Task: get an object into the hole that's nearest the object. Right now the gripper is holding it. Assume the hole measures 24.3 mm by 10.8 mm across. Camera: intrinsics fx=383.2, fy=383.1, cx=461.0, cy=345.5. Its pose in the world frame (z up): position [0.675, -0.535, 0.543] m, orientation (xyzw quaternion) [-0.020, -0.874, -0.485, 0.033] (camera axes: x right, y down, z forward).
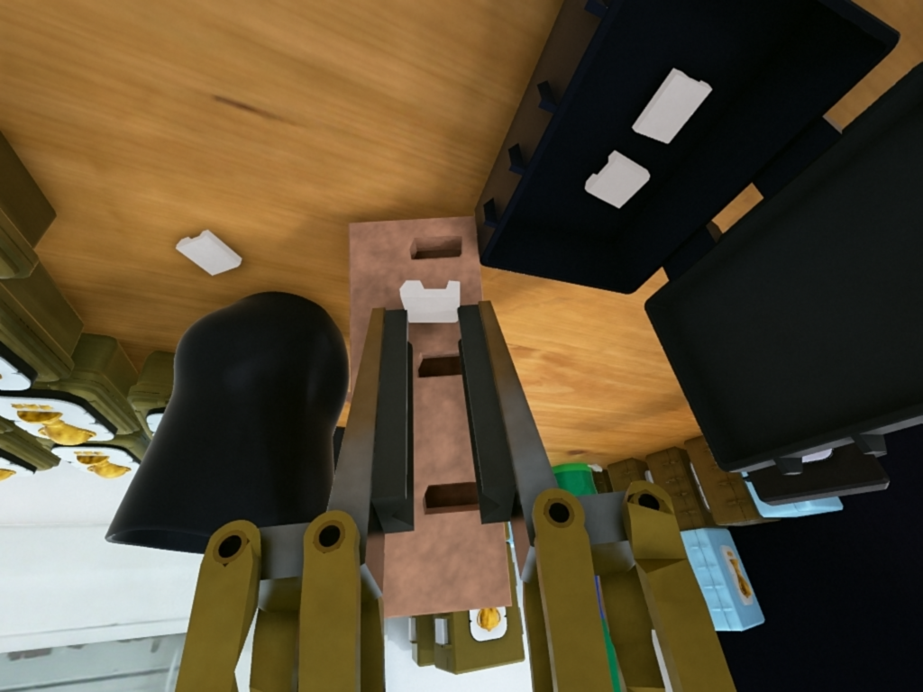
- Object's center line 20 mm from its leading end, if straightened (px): [430, 296]
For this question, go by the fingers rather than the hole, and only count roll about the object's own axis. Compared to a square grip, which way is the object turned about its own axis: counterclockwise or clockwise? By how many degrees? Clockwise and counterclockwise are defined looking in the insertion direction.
Clockwise, 5°
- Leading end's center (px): [433, 315]
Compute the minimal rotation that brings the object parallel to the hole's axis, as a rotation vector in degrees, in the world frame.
[-5, 0, 0]
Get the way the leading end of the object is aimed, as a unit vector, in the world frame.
[-0.01, 0.97, -0.24]
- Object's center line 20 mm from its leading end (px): [430, 291]
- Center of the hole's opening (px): [443, 363]
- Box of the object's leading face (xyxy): [408, 307, 459, 322]
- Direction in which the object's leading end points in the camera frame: [-0.01, 0.31, 0.95]
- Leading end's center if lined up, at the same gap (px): [442, 353]
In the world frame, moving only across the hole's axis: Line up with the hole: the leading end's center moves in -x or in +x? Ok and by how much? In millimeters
-x, 2.4 mm
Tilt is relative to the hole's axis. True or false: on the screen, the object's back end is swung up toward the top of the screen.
True
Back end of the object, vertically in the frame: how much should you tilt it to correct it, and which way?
5°, down
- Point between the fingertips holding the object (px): [434, 331]
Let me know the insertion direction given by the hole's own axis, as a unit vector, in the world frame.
[0.00, 0.94, -0.33]
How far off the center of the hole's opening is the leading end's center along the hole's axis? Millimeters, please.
Hard to tell from nearly end-on: roughly 15 to 32 mm. A side view would settle it.
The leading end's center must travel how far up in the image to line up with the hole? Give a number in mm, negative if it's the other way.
-14.8
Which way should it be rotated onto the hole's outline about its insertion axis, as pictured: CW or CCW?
CCW
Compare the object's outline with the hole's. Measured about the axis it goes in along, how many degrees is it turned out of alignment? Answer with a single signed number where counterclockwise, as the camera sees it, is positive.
-4 degrees
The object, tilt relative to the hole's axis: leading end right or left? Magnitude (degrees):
Right, 1°
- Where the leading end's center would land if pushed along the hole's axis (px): [436, 329]
